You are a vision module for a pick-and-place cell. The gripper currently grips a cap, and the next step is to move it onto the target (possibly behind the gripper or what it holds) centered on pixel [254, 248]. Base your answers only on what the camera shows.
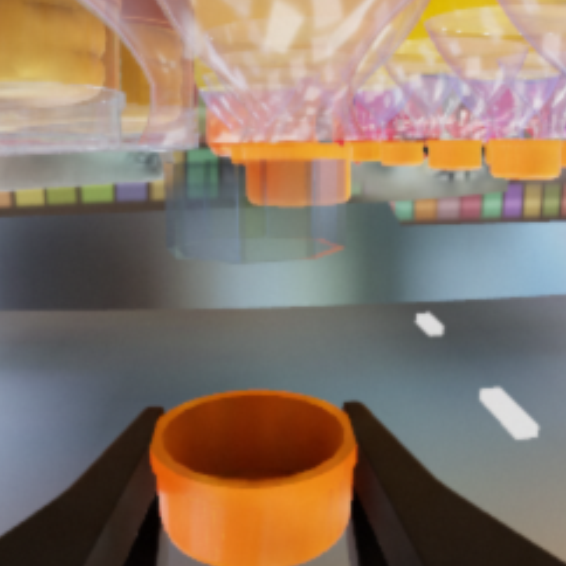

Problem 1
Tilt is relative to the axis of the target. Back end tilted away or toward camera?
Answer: away

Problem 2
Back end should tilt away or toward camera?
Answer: toward

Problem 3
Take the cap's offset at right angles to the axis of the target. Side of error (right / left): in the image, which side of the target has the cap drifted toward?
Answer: Left

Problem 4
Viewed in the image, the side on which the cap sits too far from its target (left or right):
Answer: Left
